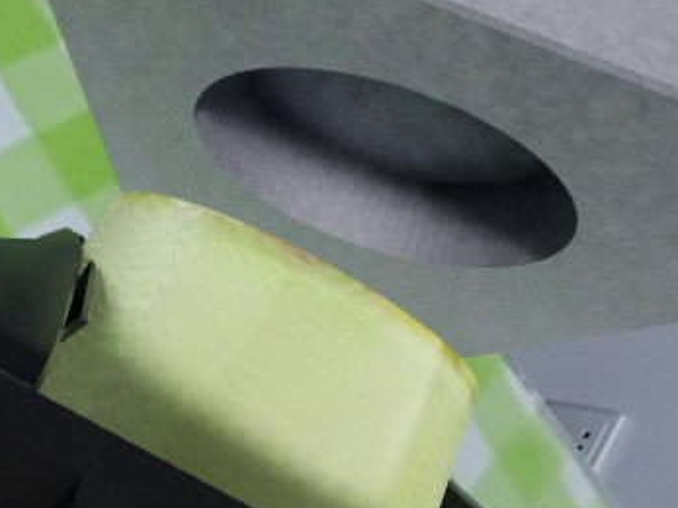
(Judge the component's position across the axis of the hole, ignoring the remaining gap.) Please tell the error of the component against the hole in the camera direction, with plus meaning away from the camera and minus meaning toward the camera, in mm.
+3.2 mm

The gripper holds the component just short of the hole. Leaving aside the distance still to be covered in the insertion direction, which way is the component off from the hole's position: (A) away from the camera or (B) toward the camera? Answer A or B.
A

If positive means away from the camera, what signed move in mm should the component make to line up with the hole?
-3.2 mm

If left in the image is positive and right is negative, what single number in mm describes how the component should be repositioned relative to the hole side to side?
-8.8 mm

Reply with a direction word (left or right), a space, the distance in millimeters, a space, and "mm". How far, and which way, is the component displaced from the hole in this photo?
left 8.8 mm

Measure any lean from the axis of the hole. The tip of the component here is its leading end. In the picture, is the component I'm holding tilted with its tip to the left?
No

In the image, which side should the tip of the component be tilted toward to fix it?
Left

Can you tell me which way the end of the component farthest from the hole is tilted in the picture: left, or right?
Left
